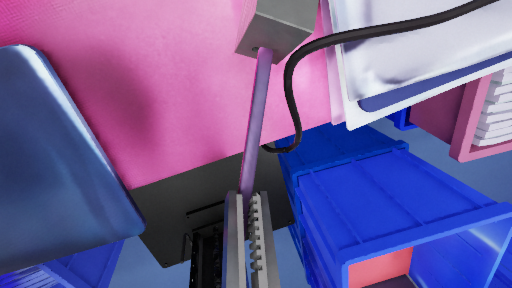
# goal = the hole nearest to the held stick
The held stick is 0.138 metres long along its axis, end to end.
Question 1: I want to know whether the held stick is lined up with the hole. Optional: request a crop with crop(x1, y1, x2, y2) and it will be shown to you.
crop(220, 0, 320, 100)
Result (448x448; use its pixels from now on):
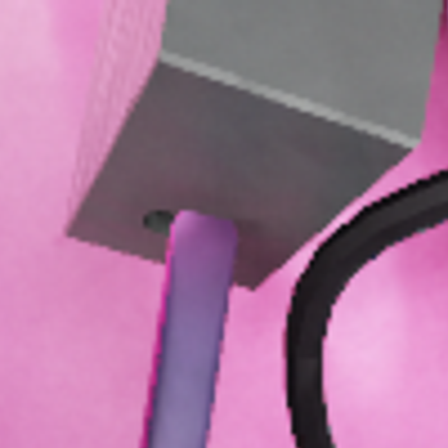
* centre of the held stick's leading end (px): (207, 216)
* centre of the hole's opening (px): (180, 227)
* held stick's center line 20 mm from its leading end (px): (179, 408)
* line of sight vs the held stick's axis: 76 degrees
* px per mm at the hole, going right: 8.8
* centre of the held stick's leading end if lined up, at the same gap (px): (177, 244)
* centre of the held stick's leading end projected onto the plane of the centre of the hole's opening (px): (210, 198)

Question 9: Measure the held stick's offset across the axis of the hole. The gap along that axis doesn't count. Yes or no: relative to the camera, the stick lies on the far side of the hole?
No

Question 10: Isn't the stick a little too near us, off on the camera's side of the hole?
Yes

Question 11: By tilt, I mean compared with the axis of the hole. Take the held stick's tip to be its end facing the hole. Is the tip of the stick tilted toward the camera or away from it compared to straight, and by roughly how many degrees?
Toward the camera, 12°

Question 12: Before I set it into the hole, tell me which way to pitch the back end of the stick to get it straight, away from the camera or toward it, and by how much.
Toward the camera by 12°
